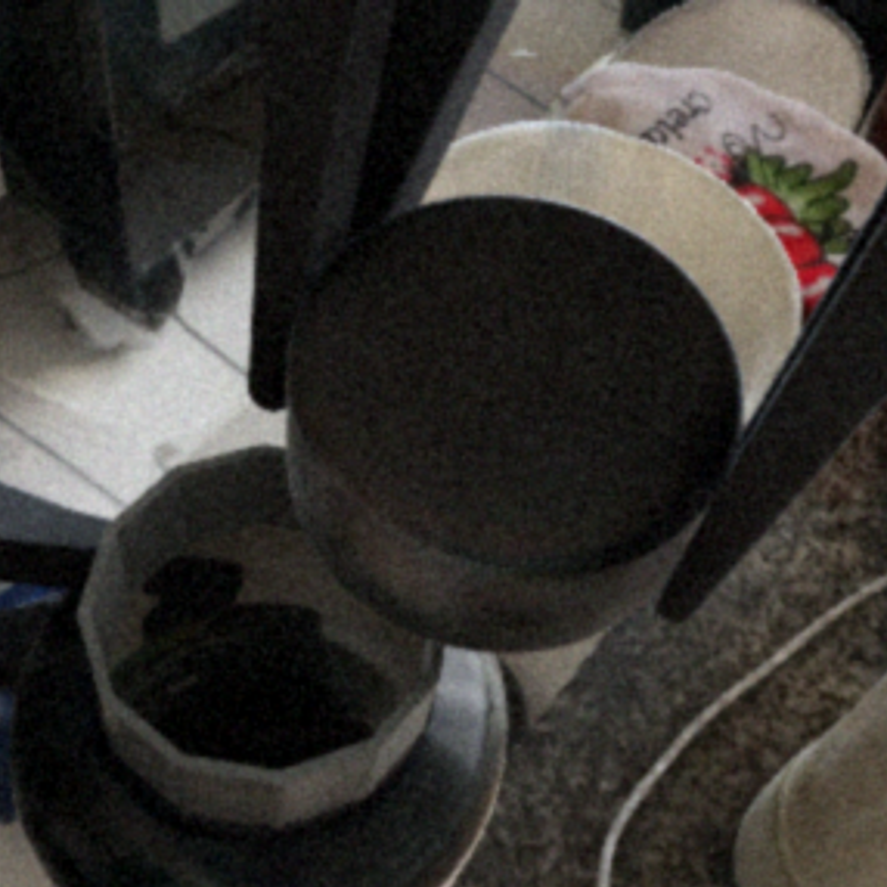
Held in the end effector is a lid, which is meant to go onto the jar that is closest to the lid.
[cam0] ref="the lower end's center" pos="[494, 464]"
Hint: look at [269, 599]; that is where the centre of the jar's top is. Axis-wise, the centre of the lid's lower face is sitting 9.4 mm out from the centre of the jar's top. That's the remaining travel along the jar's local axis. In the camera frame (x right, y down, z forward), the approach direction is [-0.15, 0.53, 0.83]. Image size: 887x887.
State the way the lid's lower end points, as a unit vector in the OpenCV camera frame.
[-0.13, 0.53, 0.84]
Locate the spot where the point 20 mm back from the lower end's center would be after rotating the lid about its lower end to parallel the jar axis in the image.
[525, 360]
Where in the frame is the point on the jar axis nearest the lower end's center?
[270, 560]
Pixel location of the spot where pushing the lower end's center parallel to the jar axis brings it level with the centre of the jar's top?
[482, 505]
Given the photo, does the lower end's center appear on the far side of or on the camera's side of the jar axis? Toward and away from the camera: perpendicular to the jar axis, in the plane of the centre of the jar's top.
far side
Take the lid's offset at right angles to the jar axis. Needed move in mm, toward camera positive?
16.3 mm
